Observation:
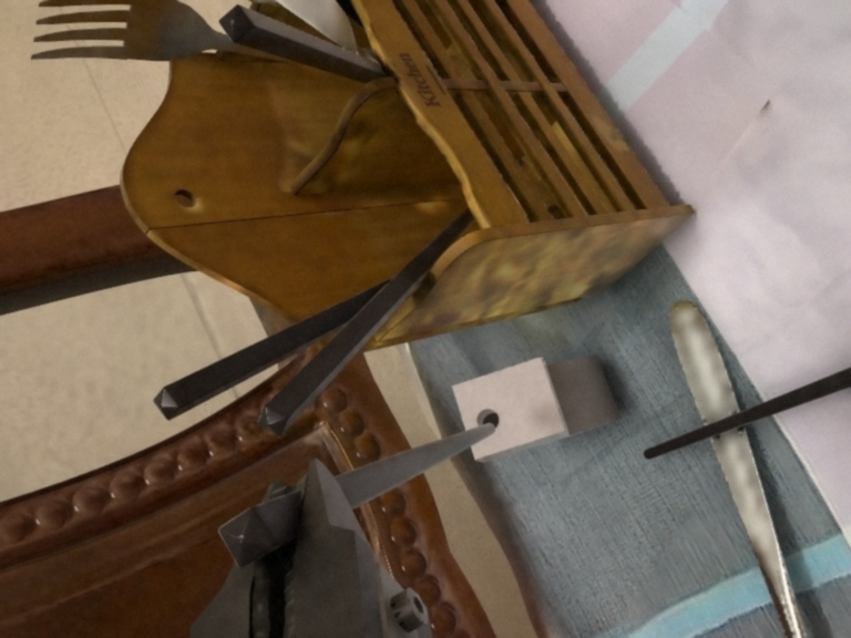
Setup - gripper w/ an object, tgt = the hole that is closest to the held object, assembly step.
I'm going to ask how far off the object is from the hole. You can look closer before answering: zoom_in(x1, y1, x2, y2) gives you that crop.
zoom_in(430, 370, 550, 490)
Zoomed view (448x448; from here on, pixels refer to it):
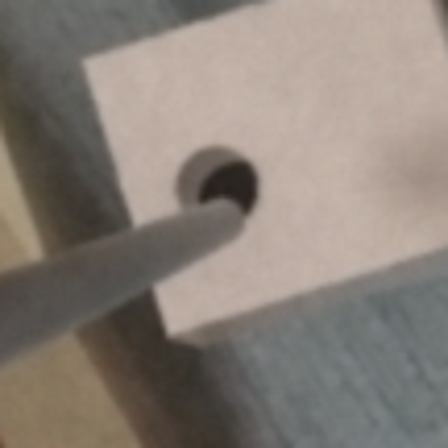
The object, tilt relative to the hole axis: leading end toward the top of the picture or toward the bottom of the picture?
Up
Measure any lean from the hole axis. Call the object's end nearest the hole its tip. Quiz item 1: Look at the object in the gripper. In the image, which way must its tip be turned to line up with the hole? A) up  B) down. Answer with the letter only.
B
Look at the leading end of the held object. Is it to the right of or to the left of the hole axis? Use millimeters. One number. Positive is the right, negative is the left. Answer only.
+3.9
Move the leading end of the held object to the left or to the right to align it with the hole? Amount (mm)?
3.9 mm left
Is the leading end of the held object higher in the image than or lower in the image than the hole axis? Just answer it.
Lower
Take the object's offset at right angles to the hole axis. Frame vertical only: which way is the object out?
Toward the bottom
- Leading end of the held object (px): [224, 220]
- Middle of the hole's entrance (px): [216, 187]
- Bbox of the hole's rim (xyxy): [175, 145, 258, 229]
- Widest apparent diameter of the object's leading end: 45 px
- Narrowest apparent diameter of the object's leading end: 44 px
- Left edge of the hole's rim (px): [175, 188]
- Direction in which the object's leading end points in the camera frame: [0.21, 0.04, 0.98]
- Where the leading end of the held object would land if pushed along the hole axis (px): [253, 236]
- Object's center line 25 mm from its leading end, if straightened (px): [195, 203]
